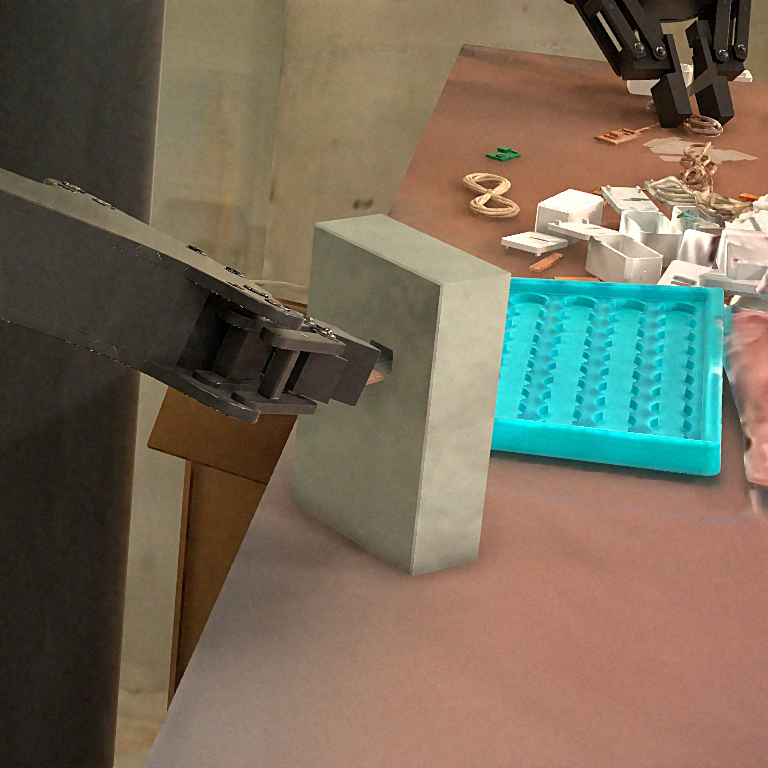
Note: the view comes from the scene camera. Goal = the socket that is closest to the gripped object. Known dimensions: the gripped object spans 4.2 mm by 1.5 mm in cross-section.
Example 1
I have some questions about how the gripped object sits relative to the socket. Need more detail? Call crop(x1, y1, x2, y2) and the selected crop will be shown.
crop(320, 300, 450, 430)
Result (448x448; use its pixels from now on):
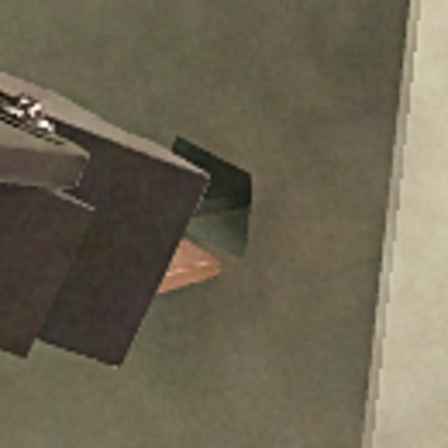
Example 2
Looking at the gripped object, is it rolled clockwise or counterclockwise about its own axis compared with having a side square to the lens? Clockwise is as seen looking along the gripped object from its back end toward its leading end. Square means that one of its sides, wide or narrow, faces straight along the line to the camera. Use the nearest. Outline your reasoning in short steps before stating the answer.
Across its leading end, its midline runs from [201, 266] to [202, 247]
Square to the camera, that would run from [205, 267] to [199, 247]
So it's rolled about 31° clockwise
=> Clockwise
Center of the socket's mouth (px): [209, 197]
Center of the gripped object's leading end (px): [202, 257]
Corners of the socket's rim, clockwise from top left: [173, 133], [253, 175], [245, 261], [165, 219]
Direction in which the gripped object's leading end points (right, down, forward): [0.79, -0.23, 0.57]
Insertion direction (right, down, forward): [0.78, -0.15, 0.61]
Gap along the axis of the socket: 1.4 mm
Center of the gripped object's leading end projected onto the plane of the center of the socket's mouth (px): [217, 254]
